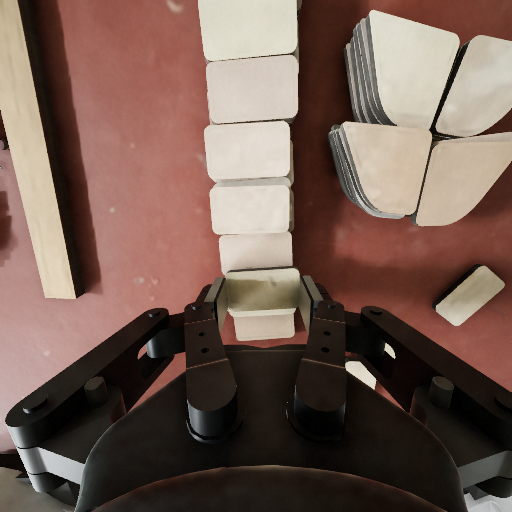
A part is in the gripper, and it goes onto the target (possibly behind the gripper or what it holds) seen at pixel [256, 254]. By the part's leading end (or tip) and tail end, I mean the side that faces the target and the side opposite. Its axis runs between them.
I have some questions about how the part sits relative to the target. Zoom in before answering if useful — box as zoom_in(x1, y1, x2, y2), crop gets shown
zoom_in(160, 200, 350, 390)
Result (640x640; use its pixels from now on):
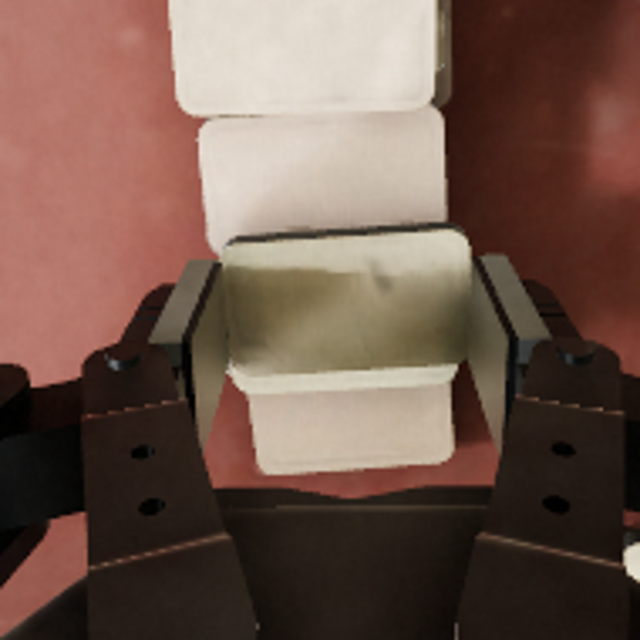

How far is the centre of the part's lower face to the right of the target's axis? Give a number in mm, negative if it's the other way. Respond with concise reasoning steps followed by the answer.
Leading end at (346,295), target at (324,182)
Gap along the axis ≈ 5.3 mm
Pushed straight on, it lands at (346,284)
Its miss has a component of 23.3 px to the right
Scale that way ≈ 4.98 px/mm
Offset = 23.3 / 4.98 = 4.7 mm
Answer: +4.7

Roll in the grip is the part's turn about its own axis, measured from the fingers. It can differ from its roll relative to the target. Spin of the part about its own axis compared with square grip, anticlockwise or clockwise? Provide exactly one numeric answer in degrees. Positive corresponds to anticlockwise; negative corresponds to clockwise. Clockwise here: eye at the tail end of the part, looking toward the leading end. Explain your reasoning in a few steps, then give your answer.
Across its leading end, its midline runs from (227,303) to (467,287)
Square in the fingers, that would run from (227,297) to (467,293)
So it's rolled about 3° anticlockwise
Answer: +3

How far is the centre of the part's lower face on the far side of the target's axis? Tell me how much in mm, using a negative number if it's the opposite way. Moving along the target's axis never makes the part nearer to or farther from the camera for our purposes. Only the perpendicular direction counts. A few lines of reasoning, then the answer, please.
Leading end at (346,295), target at (324,182)
Gap along the axis ≈ 5.3 mm
Pushed straight on, it lands at (346,284)
Its miss has a component of 101.9 px further from the camera
Scale that way ≈ 4.68 px/mm
Offset = 101.9 / 4.68 = 21.8 mm
Answer: +21.8

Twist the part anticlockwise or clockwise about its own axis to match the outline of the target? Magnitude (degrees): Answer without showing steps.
0°

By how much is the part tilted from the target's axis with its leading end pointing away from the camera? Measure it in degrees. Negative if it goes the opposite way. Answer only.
-1
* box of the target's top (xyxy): [194, 100, 449, 258]
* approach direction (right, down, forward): [0.02, -0.29, 0.96]
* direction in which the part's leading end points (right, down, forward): [0.02, -0.31, 0.95]
